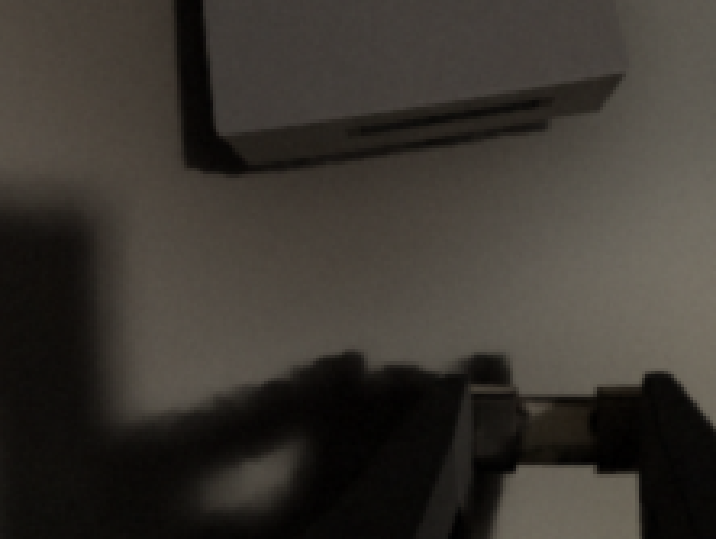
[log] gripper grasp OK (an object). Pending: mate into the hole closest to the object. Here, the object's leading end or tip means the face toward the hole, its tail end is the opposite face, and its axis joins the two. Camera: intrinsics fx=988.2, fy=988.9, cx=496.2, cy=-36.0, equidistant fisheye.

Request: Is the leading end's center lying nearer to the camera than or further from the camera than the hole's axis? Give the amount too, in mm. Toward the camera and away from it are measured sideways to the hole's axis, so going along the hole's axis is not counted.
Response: further, 3 mm
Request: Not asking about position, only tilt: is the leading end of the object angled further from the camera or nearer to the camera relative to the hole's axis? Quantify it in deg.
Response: further, 9°
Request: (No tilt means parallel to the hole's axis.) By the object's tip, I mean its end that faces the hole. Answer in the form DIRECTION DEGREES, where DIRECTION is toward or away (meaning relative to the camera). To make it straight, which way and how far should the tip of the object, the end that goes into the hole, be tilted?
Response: toward 9
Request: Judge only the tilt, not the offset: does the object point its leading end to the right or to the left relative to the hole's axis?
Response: right
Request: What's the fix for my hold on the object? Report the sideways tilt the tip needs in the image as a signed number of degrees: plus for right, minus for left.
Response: -12°
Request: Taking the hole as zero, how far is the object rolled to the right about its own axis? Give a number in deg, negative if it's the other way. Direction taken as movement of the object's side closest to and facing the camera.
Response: -6
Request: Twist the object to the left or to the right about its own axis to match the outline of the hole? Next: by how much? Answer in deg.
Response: right, 6°
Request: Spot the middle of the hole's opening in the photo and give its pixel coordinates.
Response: (451, 117)
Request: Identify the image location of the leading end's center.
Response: (556, 386)
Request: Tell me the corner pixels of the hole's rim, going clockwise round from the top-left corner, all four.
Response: (360, 127), (541, 98), (537, 107), (363, 134)
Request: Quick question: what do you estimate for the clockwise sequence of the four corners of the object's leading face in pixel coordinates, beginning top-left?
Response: (467, 384), (645, 384), (643, 386), (469, 386)
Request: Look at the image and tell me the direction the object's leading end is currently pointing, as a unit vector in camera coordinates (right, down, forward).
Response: [0.02, -0.87, 0.49]
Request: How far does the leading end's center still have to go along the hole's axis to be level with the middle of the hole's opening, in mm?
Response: 34 mm
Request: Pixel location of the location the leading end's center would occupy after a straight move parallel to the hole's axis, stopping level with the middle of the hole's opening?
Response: (503, 112)
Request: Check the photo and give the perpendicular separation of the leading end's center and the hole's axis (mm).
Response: 7 mm
